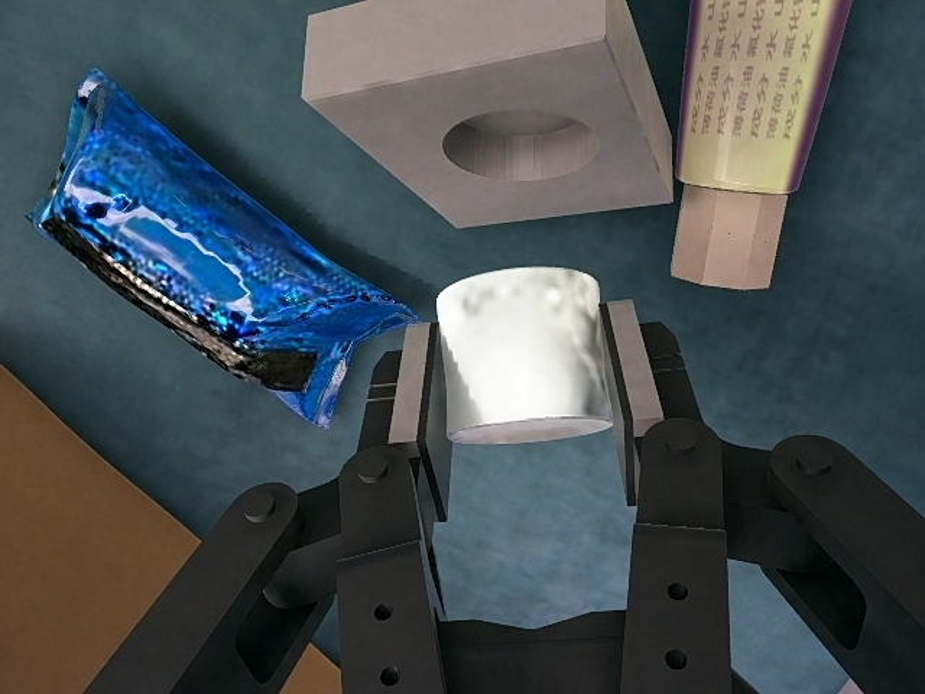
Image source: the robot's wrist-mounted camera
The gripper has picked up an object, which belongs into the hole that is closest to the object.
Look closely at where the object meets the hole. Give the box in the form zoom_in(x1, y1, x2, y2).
zoom_in(260, 0, 800, 540)
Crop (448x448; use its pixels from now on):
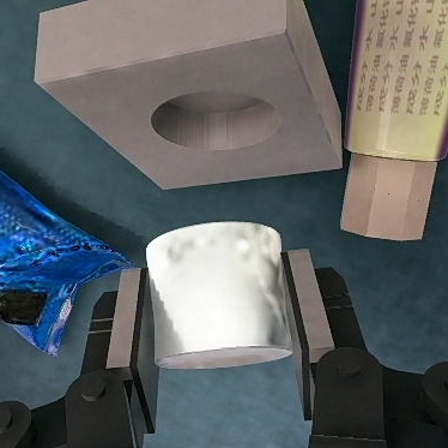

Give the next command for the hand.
Swing the object's back end 6° left and 2° away from the camera, pivoting on its leading end. Move the object 6.0 mm away from the camera. Then guide it straight in.
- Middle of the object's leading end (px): (212, 244)
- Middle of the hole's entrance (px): (215, 123)
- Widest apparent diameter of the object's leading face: 134 px
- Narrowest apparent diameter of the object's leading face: 41 px
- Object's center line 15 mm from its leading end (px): (218, 301)
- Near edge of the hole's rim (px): (216, 90)
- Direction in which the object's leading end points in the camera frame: [-0.07, -0.97, 0.24]
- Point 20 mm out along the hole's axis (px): (214, 191)
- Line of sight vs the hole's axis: 64°
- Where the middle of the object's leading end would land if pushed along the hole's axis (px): (215, 113)
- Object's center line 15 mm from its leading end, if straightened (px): (211, 301)
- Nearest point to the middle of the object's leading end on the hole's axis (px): (212, 250)
